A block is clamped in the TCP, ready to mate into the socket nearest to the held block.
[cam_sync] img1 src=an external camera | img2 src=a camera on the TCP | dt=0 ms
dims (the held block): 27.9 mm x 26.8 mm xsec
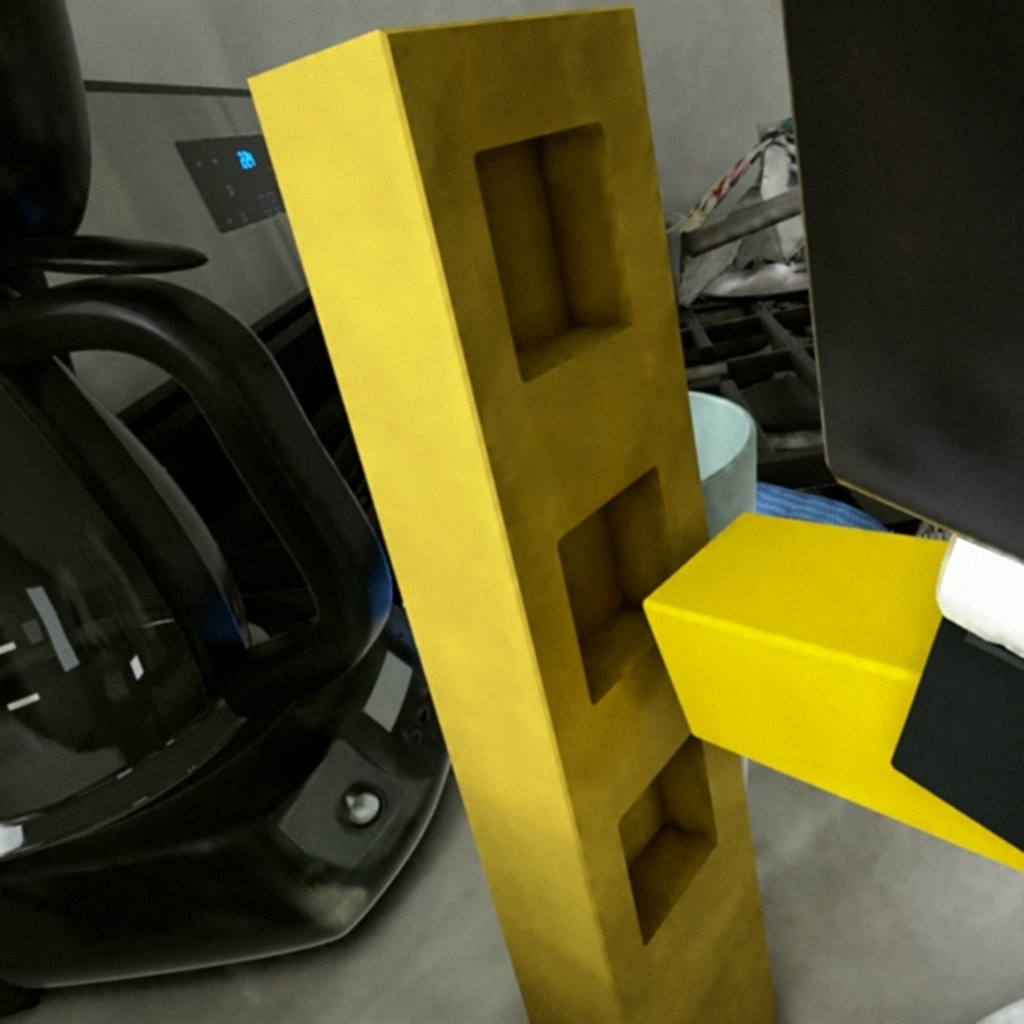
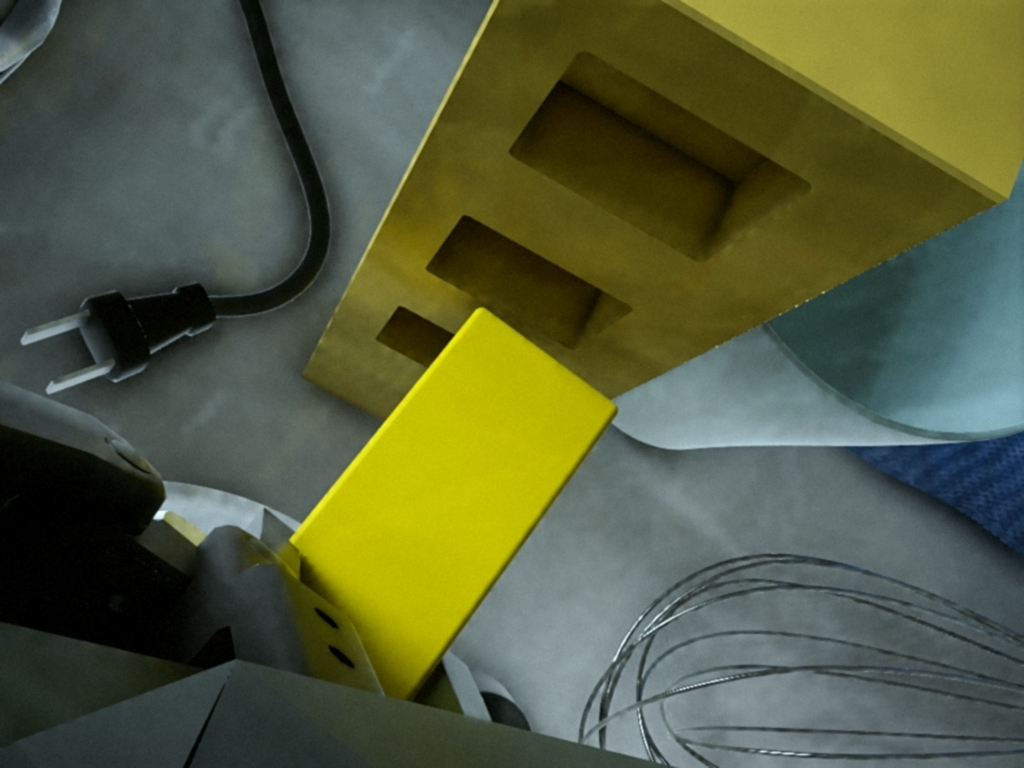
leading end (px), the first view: (717, 622)
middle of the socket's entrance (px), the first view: (625, 582)
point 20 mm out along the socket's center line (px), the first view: (740, 603)
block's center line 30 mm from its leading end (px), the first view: (885, 669)
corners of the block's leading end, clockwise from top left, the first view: (637, 601), (743, 508), (784, 640), (690, 737)
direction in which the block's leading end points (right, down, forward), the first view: [-0.59, -0.11, 0.80]
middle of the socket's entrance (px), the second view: (523, 288)
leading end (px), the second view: (533, 384)
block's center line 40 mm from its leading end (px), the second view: (384, 580)
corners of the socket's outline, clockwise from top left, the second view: (464, 213), (635, 308), (573, 351), (424, 269)
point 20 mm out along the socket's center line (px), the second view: (467, 400)
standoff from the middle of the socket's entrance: 9 mm
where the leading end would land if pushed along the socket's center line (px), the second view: (556, 335)
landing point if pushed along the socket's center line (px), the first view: (667, 612)

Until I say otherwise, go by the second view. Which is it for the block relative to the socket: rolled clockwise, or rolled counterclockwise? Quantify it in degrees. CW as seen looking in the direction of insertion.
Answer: counterclockwise, 8.1 deg

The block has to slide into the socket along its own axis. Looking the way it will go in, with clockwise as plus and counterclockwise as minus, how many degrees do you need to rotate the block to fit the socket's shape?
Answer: +8.1°

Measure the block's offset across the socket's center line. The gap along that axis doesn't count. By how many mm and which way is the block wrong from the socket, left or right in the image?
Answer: 8 mm right

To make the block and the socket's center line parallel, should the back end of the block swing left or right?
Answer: right

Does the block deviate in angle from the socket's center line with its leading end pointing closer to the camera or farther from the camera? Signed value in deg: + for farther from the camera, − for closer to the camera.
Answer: 6.3

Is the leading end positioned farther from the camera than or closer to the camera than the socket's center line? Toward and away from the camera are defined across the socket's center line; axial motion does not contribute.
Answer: farther

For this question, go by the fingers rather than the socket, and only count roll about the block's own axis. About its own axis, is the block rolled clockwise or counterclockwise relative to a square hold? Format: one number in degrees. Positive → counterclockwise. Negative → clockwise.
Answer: 14.0

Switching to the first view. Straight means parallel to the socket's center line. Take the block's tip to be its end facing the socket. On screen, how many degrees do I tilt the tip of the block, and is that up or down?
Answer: 3.2°, down

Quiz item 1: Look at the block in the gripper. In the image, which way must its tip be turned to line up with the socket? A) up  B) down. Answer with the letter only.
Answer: B
